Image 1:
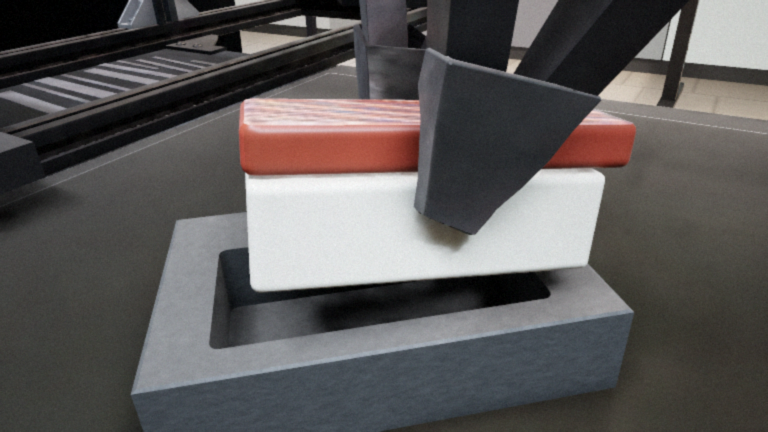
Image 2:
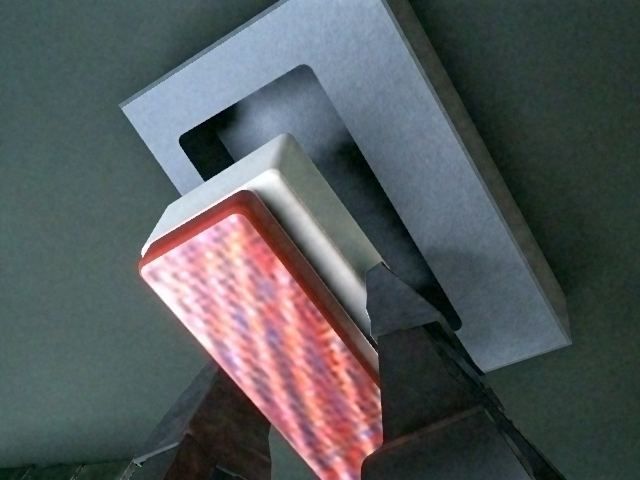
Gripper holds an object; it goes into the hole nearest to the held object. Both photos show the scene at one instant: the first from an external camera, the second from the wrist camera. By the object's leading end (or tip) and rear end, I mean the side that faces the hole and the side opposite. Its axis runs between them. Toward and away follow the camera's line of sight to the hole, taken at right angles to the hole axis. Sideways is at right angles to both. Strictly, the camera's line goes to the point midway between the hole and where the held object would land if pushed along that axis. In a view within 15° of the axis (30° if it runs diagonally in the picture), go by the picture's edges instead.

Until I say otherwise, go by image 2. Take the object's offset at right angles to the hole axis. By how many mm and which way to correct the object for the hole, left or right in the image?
3.8 mm left
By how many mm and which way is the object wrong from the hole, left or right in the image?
3.8 mm right
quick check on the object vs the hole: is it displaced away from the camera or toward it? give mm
away from the camera, 7.8 mm
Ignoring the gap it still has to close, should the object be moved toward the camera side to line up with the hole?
Yes
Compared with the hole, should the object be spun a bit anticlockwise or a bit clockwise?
clockwise
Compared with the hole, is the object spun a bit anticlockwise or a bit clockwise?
anticlockwise
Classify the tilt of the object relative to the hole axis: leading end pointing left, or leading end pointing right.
Left
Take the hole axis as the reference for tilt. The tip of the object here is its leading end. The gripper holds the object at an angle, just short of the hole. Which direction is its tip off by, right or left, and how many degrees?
Left, 8 degrees
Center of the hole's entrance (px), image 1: (373, 272)
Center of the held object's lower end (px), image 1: (409, 245)
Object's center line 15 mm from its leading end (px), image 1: (414, 181)
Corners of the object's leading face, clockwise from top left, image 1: (247, 223), (516, 210), (590, 270), (250, 296)
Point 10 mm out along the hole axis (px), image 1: (372, 235)
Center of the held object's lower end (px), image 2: (317, 285)
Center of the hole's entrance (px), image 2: (322, 234)
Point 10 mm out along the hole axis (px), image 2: (313, 254)
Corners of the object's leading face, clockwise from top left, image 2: (164, 205), (289, 126), (457, 358), (339, 412)
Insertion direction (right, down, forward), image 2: [0.22, -0.45, 0.86]
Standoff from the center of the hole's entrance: 0.0087 m
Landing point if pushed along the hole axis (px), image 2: (325, 266)
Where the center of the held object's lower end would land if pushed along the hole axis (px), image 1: (409, 277)
